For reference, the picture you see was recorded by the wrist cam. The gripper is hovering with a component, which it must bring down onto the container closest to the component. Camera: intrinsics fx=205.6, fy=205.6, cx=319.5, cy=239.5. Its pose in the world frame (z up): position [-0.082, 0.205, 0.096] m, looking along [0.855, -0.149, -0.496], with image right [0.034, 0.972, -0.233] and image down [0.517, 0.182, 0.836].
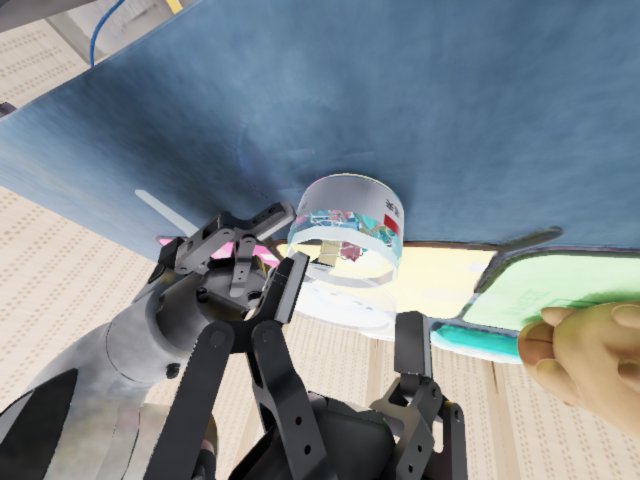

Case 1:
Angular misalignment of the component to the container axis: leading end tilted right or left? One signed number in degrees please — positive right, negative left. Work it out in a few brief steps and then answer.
Leading end at (329, 294)
10 mm back along its center line: (326, 306)
If it were straight, that would be at (326, 306)
The difference has a component of 0.3 px left
At about 1.29 px/mm, that's 0.3 / 1.29 = 0.2 mm
Its back end leans asin(0.2 / 10) = 1° that way, so its leading end points right
=> 1
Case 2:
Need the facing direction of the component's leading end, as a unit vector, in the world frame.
[0.03, 0.02, -1.00]
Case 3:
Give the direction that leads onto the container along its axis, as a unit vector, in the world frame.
[0.00, 0.00, -1.00]
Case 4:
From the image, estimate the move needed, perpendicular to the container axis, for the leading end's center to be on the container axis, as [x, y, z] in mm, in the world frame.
[1.3, 3.5, 0.0]
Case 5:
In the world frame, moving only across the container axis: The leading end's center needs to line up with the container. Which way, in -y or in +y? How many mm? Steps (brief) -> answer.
Move right ≈ 3.5 mm, along [0.05, 1.00, 0.00]
Move away from the camera ≈ 1.1 mm, along [1.00, -0.05, 0.00]
y: 3.5 × 1.0 + 1.1 × -0.05 = 3.4 mm
=> +y, 3.4 mm
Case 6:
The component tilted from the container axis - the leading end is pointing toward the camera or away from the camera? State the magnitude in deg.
away, 2°
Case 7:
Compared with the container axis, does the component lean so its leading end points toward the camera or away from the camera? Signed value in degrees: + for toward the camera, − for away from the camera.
-2
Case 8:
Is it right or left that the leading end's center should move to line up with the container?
right
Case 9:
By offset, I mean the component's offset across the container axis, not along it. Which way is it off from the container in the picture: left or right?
Left
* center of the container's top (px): (339, 268)
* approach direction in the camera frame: [0.23, -0.84, 0.50]
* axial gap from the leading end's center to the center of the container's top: 24.9 mm
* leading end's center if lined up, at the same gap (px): (333, 295)
